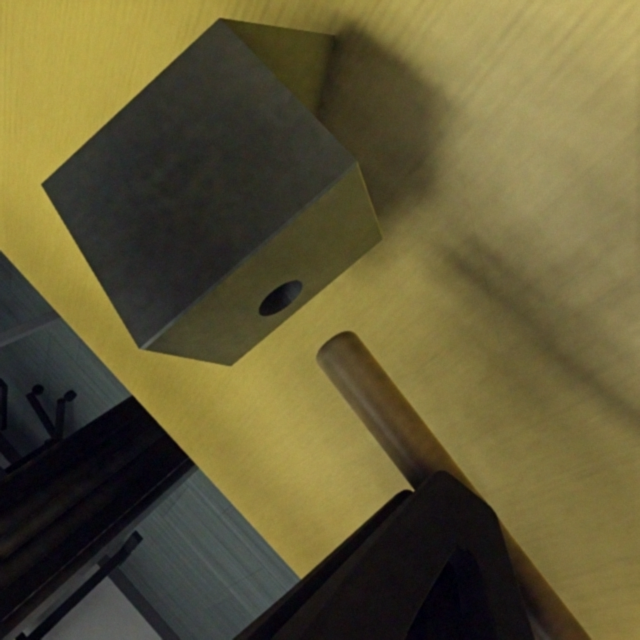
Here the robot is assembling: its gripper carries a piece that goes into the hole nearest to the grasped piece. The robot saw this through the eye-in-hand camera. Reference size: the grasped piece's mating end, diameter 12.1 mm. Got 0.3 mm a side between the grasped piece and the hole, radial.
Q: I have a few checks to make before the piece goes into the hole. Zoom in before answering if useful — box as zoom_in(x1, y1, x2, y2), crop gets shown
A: zoom_in(230, 260, 490, 520)
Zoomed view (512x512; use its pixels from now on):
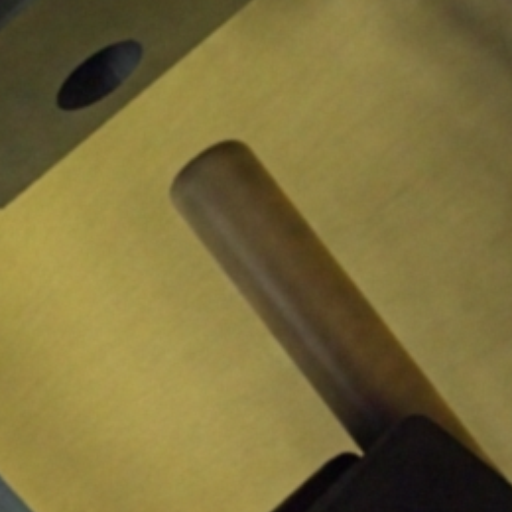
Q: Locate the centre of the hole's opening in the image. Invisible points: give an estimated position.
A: (100, 76)
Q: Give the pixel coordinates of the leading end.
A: (200, 162)
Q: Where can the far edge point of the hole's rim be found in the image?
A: (113, 91)
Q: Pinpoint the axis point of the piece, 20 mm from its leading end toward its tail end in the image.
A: (301, 292)
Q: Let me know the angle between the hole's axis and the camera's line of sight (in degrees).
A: 66.6°
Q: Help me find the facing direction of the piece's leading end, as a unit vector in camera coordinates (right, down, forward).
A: [-0.59, -0.75, 0.31]
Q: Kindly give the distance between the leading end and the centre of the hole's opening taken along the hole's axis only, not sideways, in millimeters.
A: 14.8 mm
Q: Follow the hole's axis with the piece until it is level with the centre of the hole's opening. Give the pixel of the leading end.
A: (133, 75)
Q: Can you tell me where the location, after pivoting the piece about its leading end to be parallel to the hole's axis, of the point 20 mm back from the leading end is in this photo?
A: (301, 292)
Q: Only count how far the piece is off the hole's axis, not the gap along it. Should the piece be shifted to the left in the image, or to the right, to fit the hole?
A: It should be shifted to the left.
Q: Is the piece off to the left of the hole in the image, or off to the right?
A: It's off to the right.
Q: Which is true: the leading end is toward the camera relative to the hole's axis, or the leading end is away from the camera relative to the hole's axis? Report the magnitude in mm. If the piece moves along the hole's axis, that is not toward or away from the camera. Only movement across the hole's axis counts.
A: Away, 6.4 mm
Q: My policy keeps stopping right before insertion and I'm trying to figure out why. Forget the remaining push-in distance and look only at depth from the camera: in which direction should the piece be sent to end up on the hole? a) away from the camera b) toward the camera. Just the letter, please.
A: b
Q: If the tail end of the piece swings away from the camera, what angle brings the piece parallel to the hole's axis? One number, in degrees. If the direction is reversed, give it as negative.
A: 0.0
